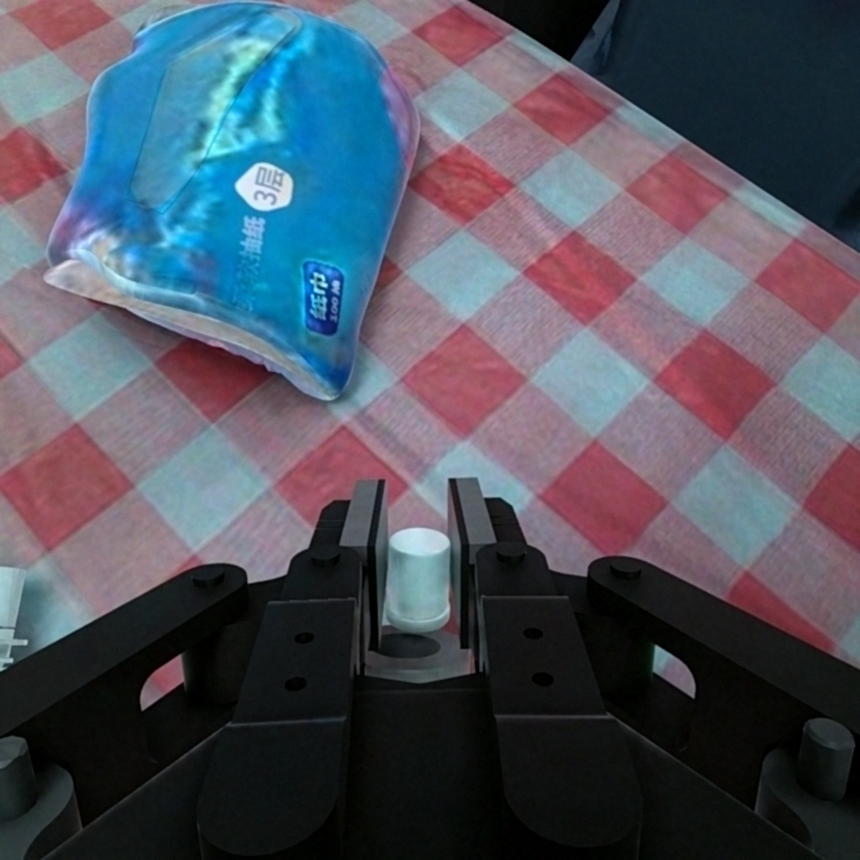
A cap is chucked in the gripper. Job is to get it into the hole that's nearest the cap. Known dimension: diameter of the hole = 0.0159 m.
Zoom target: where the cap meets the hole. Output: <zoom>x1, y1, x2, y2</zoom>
<zoom>310, 480, 530, 700</zoom>
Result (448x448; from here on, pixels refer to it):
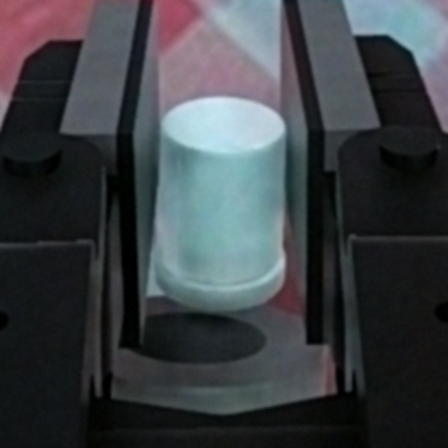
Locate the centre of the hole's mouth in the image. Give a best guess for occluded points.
(192, 336)
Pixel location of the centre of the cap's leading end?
(218, 274)
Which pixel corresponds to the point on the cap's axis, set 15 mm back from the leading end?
(222, 154)
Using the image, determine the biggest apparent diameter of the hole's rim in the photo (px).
149 px
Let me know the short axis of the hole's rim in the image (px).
51 px
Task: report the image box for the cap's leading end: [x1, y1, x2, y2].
[153, 239, 283, 312]
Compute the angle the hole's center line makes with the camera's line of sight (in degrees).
71°
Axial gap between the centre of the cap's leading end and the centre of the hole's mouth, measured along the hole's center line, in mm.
4.0 mm
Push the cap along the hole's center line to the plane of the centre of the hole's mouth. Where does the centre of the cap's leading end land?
(217, 309)
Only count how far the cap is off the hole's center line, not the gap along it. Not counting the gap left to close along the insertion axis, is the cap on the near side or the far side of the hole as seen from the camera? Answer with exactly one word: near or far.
far
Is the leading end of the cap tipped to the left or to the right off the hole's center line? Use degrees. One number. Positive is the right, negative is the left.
+1
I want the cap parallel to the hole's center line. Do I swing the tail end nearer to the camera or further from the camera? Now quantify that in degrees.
Further, 16°
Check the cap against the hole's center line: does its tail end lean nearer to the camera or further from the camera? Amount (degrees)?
Nearer, 16°
